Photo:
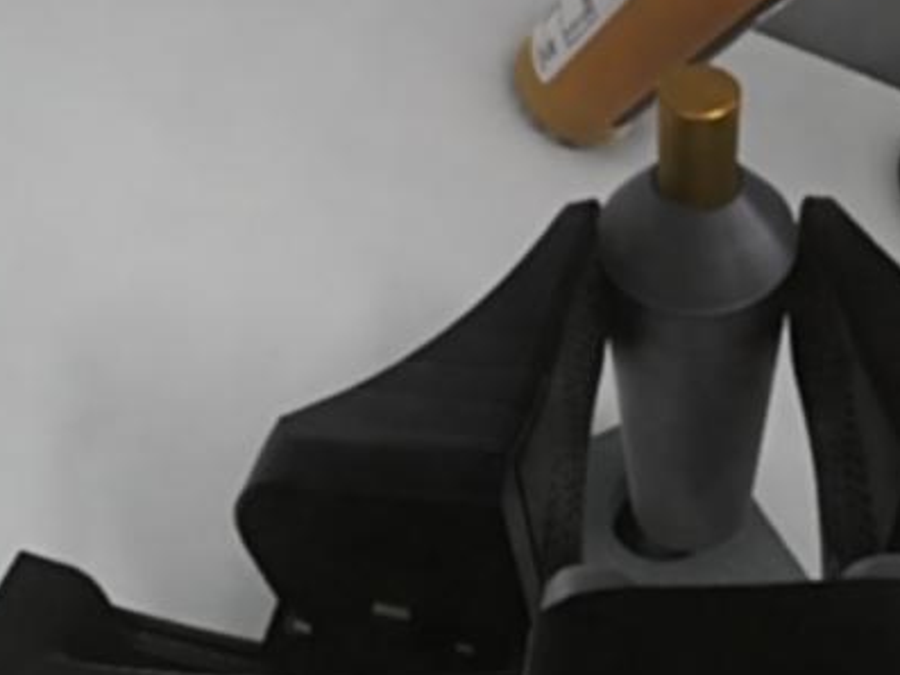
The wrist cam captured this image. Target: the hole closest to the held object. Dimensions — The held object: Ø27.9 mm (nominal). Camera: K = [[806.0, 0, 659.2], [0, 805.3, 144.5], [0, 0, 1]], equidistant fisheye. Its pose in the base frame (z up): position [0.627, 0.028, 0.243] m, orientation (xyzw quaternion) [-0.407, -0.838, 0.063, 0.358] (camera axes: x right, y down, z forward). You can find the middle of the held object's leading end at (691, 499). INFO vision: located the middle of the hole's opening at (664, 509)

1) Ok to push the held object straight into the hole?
No. Move the held object 6.6 mm to the left and 2.7 mm further from the camera. Then guide it straight in.

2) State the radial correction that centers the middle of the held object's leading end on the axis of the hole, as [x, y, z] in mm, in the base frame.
[0.3, -5.6, -4.4]

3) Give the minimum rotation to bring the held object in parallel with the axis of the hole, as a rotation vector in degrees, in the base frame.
[0, 0, 0]

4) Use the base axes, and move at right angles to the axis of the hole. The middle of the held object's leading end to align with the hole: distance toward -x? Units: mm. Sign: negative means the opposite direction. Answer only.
-0.3
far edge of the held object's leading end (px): (689, 447)
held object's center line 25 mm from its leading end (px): (692, 456)
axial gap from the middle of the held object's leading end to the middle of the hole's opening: 13.9 mm
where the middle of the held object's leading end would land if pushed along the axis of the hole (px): (690, 518)
